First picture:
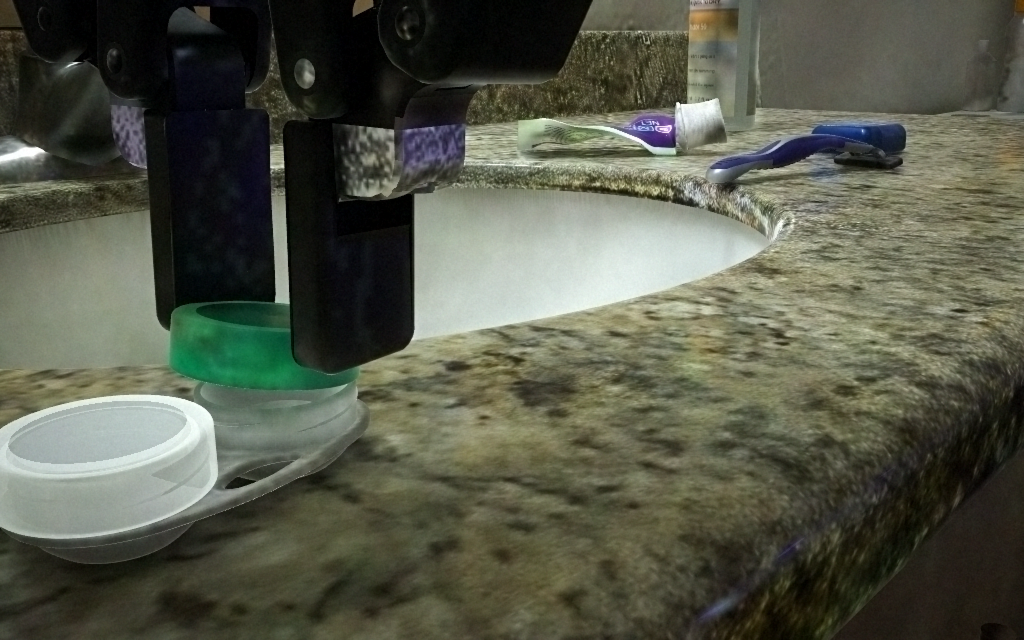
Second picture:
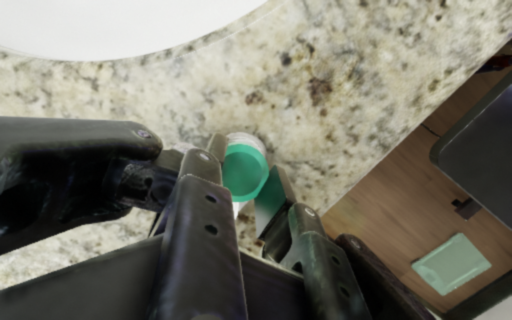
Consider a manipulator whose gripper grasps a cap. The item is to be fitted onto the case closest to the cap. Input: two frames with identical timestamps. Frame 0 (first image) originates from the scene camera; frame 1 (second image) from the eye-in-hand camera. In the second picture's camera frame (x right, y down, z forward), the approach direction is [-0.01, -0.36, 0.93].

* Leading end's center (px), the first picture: [266, 368]
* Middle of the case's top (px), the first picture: [275, 382]
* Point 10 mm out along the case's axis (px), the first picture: [271, 326]
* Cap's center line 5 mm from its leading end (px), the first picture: [268, 339]
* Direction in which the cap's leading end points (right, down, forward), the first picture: [-0.11, 0.98, 0.15]
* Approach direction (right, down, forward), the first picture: [0.01, 0.96, 0.27]
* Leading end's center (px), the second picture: [238, 169]
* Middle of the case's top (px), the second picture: [239, 163]
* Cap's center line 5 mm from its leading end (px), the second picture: [238, 172]
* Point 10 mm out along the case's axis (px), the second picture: [238, 170]
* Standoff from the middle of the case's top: 0.3 cm
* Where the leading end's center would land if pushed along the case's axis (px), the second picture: [238, 167]
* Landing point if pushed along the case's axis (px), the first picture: [267, 387]

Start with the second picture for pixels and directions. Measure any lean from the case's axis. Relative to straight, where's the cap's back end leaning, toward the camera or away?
It's leaning toward the camera.

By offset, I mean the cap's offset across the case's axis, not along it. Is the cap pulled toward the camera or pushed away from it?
pushed

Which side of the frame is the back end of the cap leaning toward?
Right

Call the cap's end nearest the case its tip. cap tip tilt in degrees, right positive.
-5

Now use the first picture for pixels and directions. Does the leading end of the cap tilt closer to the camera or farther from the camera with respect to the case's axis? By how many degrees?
5° closer

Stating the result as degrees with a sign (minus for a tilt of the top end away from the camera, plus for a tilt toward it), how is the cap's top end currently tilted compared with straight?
-5°
